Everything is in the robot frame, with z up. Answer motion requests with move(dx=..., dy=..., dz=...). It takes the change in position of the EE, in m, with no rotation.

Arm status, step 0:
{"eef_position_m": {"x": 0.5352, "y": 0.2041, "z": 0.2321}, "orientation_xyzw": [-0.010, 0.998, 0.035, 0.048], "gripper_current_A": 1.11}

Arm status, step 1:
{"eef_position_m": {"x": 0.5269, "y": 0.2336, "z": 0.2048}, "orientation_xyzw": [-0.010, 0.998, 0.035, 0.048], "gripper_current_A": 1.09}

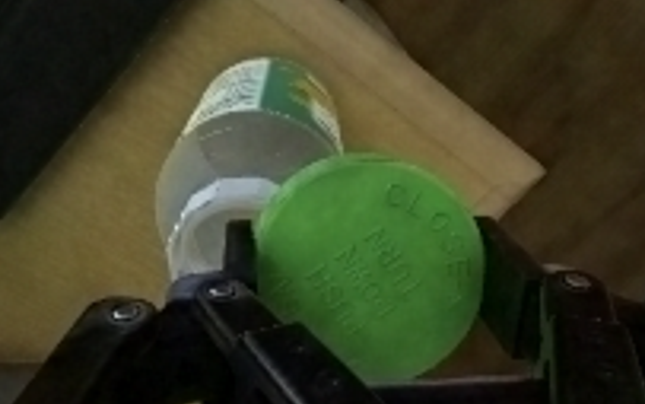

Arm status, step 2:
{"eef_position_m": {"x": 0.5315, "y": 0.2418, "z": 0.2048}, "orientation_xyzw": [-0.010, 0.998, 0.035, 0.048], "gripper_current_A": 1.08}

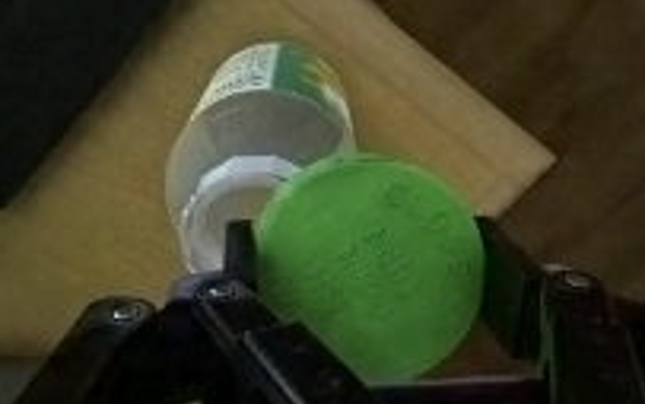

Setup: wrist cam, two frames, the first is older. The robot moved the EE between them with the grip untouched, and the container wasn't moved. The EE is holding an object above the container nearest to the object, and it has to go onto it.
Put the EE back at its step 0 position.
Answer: move(dx=0.0037, dy=-0.0377, dz=0.0273)
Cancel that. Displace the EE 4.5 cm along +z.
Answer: move(dx=0.0000, dy=0.0000, dz=0.0450)
